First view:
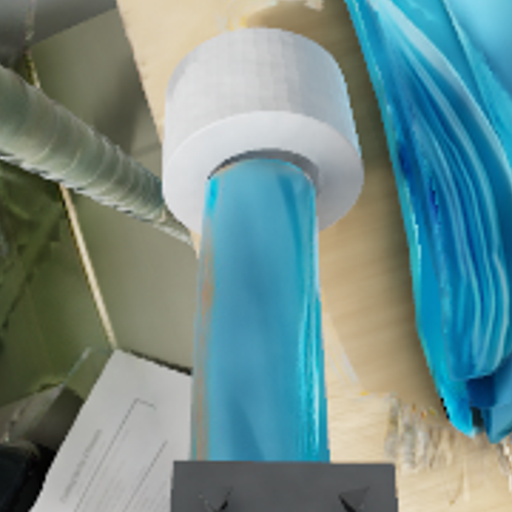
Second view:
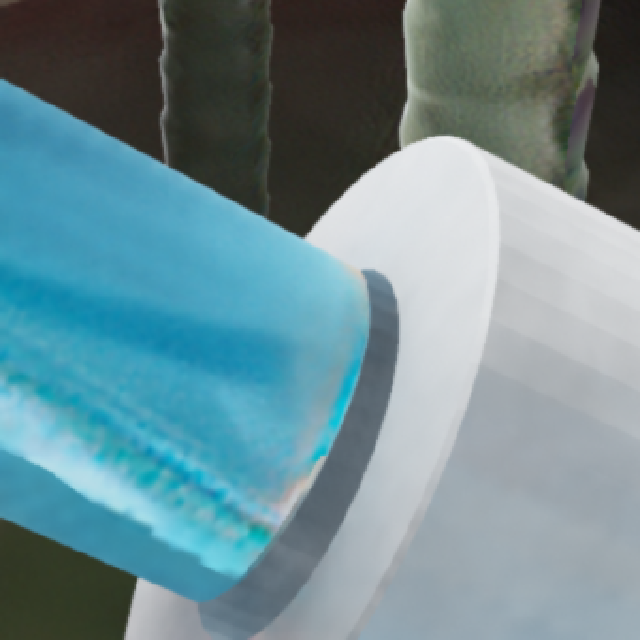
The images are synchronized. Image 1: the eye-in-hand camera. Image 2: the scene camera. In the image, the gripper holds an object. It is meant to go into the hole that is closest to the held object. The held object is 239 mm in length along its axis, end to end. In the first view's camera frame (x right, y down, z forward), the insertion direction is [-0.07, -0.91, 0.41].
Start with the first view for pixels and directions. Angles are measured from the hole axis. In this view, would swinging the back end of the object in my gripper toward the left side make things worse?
Yes
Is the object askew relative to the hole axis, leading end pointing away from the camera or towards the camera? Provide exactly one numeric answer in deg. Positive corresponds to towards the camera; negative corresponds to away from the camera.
1.2
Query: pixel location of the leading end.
(259, 189)
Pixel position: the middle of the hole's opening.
(263, 187)
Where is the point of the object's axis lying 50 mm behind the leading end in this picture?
(260, 313)
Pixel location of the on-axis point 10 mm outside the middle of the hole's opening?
(265, 208)
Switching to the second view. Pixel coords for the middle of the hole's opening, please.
(294, 450)
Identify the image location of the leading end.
(286, 433)
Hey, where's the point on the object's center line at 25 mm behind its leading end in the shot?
(58, 327)
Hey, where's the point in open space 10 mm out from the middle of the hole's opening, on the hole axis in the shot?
(206, 412)
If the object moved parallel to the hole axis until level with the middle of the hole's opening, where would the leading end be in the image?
(296, 438)
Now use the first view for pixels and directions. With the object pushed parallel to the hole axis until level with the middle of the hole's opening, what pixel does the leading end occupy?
(259, 187)
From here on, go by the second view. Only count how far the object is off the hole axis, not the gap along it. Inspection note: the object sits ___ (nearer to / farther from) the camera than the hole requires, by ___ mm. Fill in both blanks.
Farther from, 1 mm
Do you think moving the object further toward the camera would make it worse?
No
